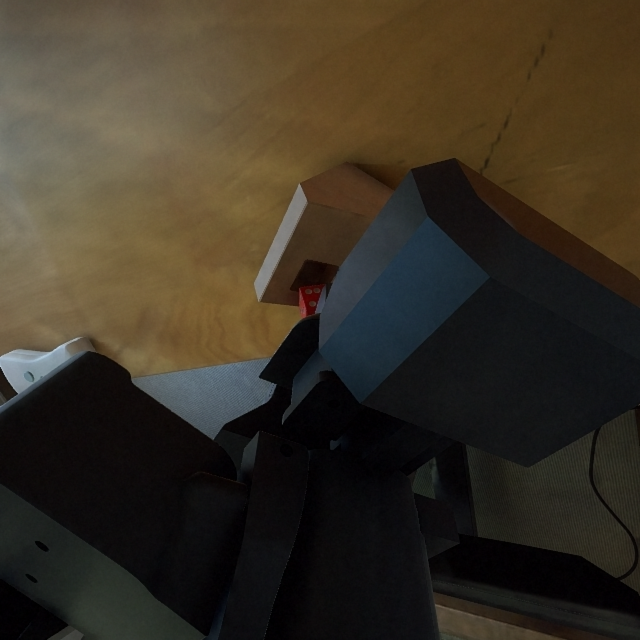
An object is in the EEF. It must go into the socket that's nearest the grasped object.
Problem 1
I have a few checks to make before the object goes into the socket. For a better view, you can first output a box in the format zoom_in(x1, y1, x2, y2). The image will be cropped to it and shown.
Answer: zoom_in(270, 250, 370, 350)
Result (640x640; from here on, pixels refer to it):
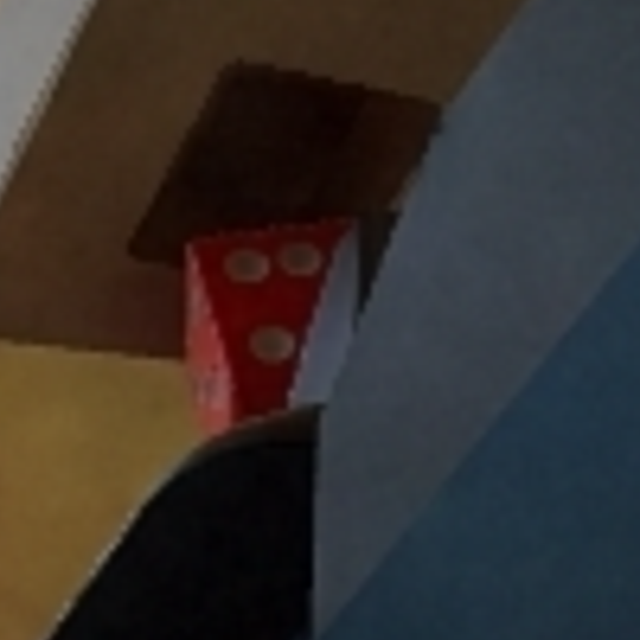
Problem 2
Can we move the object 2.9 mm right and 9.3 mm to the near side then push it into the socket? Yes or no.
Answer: No. Roll the object 23.9° clockwise, as seen from its tail end. Then make that move, and push it straight in.
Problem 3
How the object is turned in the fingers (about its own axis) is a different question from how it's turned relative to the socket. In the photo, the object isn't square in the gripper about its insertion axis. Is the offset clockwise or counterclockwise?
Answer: Counterclockwise
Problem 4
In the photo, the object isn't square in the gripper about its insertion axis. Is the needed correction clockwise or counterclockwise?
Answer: Clockwise
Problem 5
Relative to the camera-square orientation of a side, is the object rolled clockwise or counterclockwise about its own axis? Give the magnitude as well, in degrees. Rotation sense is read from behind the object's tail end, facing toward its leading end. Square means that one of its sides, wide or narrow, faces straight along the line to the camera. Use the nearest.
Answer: 13.4° clockwise
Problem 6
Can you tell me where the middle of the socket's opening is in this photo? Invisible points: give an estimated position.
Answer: [285, 181]
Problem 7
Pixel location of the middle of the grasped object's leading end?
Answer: [285, 299]
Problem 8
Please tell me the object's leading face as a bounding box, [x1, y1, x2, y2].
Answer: [184, 204, 390, 389]
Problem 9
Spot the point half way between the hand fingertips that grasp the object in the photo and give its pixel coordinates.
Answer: [356, 354]
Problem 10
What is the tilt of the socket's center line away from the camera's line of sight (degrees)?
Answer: 47.2
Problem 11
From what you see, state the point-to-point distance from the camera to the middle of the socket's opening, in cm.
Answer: 18.6 cm
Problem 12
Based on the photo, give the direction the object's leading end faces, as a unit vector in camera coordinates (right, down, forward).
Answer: [-0.24, -0.74, 0.63]
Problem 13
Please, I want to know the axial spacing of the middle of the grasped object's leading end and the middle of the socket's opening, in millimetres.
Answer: 2.0
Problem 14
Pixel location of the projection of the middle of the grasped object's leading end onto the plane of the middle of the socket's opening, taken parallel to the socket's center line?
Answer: [278, 279]
